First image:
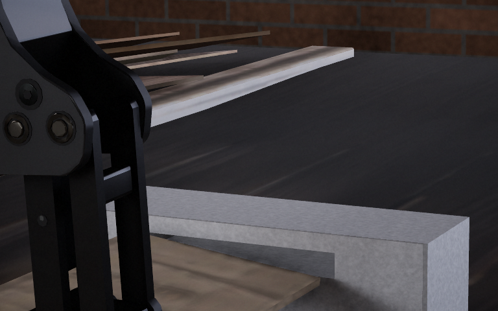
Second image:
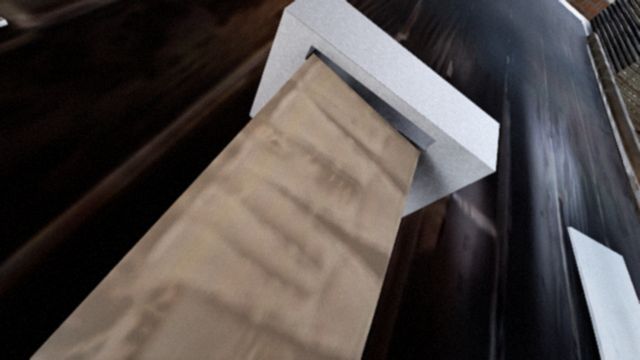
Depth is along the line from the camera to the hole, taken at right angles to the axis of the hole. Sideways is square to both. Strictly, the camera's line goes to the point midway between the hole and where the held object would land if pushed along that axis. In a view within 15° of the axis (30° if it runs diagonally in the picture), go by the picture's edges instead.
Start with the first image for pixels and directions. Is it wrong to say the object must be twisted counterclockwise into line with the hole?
No
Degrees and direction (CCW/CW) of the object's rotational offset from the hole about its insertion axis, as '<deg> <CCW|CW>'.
7 CW
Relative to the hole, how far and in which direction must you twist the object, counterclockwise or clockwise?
Twist it 7° counterclockwise.
